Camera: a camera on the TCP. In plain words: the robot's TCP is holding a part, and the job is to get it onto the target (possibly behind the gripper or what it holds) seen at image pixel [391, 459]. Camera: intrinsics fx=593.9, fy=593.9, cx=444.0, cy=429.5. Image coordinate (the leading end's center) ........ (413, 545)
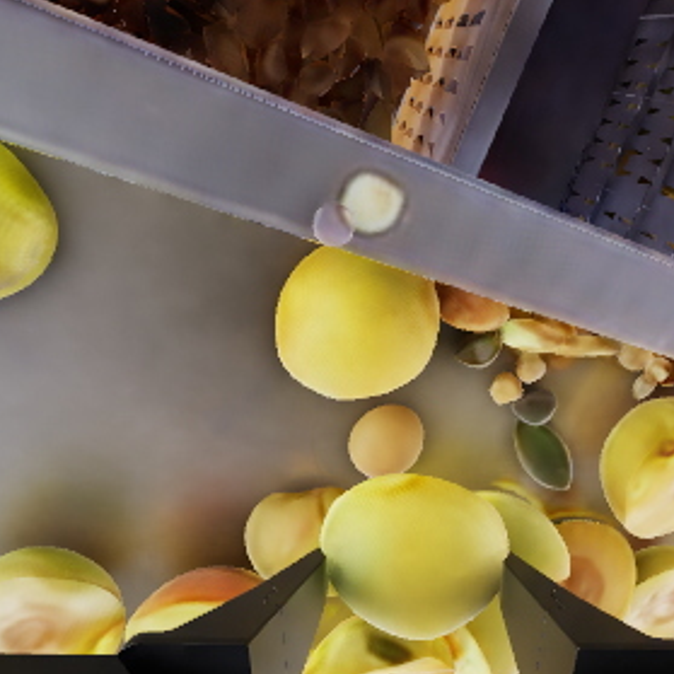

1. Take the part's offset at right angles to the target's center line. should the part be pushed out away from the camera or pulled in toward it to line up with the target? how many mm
pulled in toward the camera, 6.8 mm

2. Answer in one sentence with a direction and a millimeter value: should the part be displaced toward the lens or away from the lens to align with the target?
It should be displaced 6.8 mm toward the lens.
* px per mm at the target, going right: 2.5
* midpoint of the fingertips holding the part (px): (416, 556)
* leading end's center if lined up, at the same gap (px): (411, 531)
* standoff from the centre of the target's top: 41.7 mm

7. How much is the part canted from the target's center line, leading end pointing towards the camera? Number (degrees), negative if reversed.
-10

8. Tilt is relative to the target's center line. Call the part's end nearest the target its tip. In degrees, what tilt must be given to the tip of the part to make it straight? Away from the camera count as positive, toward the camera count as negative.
-10°
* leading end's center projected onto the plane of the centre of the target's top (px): (393, 473)

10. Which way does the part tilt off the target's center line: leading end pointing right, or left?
right

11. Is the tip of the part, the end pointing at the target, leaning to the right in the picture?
Yes
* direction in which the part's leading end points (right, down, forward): [-0.04, -0.44, 0.90]
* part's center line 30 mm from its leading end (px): (413, 607)
